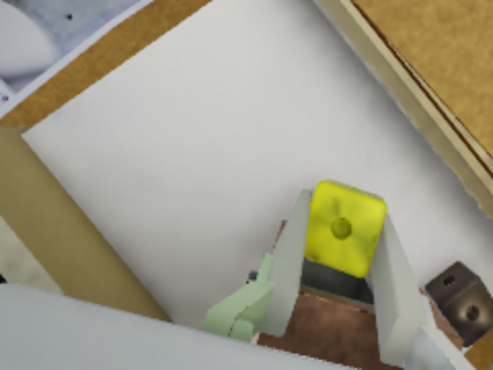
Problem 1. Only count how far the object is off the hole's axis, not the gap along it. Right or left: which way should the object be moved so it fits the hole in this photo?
right
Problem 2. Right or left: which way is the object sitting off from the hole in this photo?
left
